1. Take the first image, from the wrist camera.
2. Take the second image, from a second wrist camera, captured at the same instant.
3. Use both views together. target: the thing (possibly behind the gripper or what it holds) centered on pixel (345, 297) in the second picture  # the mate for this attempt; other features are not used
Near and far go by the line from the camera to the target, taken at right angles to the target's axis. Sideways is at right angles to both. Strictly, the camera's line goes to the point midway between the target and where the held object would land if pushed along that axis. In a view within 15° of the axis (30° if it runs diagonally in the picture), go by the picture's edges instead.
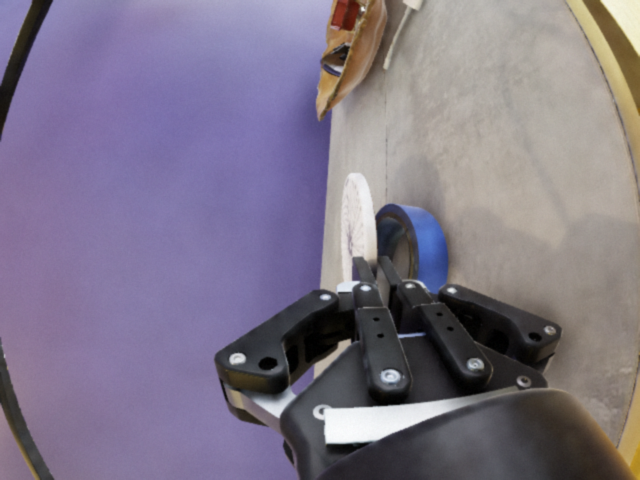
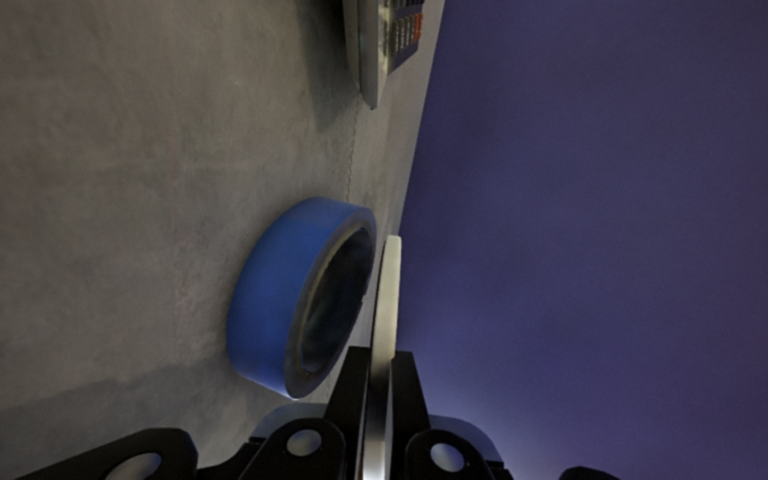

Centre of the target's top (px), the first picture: (383, 265)
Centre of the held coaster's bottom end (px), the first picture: (360, 245)
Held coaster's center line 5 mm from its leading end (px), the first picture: (354, 245)
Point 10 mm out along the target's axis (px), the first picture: (371, 264)
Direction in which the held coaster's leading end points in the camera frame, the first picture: [1.00, -0.03, 0.06]
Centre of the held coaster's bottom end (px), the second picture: (377, 337)
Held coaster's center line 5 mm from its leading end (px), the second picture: (387, 338)
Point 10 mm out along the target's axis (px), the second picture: (362, 303)
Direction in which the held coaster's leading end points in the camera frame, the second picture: [-1.00, -0.08, 0.06]
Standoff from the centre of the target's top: 22.1 mm
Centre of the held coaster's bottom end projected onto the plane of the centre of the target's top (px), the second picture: (338, 323)
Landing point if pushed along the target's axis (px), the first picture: (387, 248)
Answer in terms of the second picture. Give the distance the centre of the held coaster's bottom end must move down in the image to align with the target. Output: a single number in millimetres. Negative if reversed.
-13.1
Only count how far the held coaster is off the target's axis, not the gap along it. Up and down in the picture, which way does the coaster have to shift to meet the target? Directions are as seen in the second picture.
Up
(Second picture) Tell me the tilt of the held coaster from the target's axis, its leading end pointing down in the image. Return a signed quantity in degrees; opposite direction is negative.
13
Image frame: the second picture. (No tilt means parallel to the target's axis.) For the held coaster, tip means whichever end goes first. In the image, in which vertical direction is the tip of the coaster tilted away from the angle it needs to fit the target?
Down
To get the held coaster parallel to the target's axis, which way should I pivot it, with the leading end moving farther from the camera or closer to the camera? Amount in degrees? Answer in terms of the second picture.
5 degrees farther
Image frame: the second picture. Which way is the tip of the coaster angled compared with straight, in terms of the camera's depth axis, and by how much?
Toward the camera, 5°
